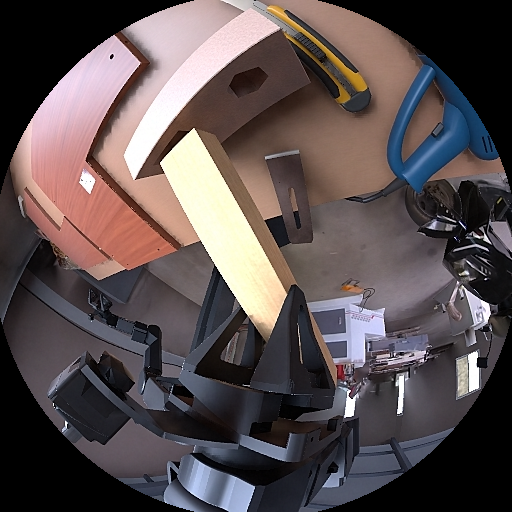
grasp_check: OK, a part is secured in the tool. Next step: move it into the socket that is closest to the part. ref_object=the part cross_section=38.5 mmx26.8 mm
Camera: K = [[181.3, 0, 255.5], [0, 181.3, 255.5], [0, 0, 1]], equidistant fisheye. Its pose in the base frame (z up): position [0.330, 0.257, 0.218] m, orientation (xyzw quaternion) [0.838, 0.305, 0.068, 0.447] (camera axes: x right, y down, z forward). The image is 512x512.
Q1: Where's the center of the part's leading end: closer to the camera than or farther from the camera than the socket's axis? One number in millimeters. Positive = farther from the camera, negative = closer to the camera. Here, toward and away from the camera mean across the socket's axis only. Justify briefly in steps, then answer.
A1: Leading end at (187, 147), socket at (178, 148)
Gap along the axis ≈ 11.9 mm
Pushed straight in, it lands at (181, 136)
Its miss has a component of 9.2 px closer to the camera
Scale that way ≈ 0.57 px/mm
Offset = 9.2 / 0.57 = 16.1 mm
Answer: -16.1
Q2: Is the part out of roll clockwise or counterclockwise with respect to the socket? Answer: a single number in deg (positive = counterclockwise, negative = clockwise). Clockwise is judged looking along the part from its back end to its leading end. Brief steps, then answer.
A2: Across its leading end, its midline runs from (171, 162) to (205, 131)
Matched to the socket, that would run from (174, 162) to (202, 130)
So it's rolled about 9° clockwise
Answer: -9
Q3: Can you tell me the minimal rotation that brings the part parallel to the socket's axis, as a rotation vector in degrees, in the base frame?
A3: [1, 1, -1]
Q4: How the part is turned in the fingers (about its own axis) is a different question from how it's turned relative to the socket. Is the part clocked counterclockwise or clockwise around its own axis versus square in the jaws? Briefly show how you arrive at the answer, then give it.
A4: Across its leading end, its midline runs from (171, 162) to (205, 131)
Square in the fingers, that would run from (174, 162) to (202, 130)
So it's rolled about 9° clockwise
Answer: Clockwise
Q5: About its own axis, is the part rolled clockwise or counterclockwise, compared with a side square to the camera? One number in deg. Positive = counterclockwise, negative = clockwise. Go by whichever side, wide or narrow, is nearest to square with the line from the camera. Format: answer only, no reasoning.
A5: 30
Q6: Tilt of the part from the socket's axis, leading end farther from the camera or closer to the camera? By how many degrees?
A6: 1° farther
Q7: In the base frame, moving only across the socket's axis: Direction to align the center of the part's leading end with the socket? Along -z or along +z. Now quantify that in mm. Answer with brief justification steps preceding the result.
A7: Move right ≈ -6.2 mm, along [0.49, 0.66, -0.57]
Move farther from the camera ≈ 16.1 mm, along [0.17, -0.72, -0.68]
z: -6.2 × -0.57 + 16.1 × -0.68 = -7.4 mm
Answer: 7.4 mm -z
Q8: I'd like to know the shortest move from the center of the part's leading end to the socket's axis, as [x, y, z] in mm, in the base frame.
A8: [-0.3, -15.6, -7.4]
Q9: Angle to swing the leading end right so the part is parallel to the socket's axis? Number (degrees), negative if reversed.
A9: 0
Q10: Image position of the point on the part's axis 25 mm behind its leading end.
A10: (201, 173)
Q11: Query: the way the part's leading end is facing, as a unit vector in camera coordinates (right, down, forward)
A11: [-0.48, -0.85, -0.20]
